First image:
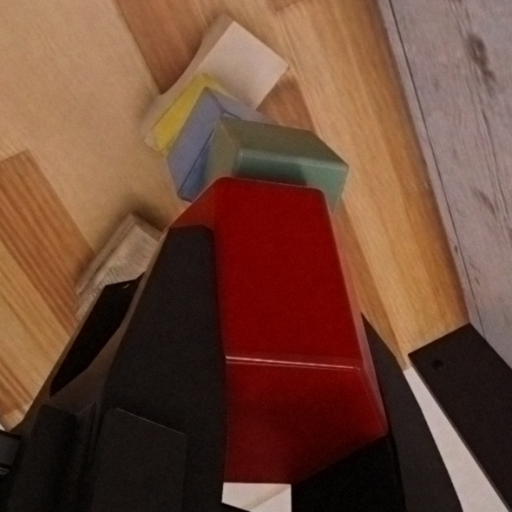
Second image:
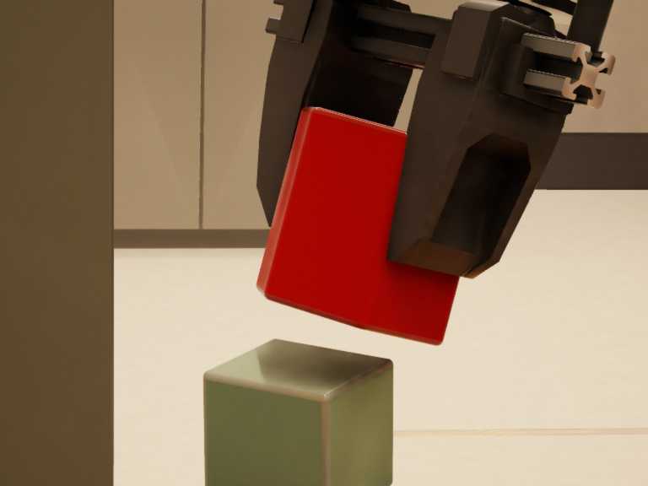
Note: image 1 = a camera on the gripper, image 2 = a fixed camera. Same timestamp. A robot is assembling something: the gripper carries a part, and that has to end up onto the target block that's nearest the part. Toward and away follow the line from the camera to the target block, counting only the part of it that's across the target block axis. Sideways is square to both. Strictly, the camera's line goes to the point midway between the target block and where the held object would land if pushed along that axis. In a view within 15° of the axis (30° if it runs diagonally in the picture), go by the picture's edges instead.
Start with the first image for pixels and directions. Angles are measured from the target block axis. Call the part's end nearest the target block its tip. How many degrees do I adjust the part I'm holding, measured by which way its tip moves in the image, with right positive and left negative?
-16°

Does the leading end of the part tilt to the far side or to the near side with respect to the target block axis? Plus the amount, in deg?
10 deg to the near side

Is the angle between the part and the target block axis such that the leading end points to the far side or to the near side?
near side
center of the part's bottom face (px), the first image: [255, 245]
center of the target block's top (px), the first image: [282, 212]
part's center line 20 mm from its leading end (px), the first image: [258, 323]
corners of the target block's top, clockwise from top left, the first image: [237, 149], [352, 166], [322, 268], [210, 260]
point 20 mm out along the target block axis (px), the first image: [307, 256]
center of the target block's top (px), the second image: [299, 363]
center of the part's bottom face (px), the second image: [345, 317]
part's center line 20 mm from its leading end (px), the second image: [372, 223]
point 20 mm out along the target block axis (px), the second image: [302, 269]
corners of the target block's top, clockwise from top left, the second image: [200, 368], [273, 334], [396, 358], [328, 395]
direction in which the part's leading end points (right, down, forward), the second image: [-0.27, 0.96, 0.03]
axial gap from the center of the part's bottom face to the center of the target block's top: 10.3 mm
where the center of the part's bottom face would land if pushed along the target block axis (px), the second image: [344, 366]
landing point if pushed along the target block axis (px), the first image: [246, 222]

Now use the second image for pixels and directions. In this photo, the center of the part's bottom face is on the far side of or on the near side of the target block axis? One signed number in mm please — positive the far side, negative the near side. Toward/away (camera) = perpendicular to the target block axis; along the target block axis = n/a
-0.8

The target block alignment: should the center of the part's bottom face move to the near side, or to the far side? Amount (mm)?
0.8 mm to the far side

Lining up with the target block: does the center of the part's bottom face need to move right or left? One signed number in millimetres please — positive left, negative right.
9.1

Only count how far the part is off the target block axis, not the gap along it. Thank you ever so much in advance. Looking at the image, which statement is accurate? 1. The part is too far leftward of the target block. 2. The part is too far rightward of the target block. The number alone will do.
2
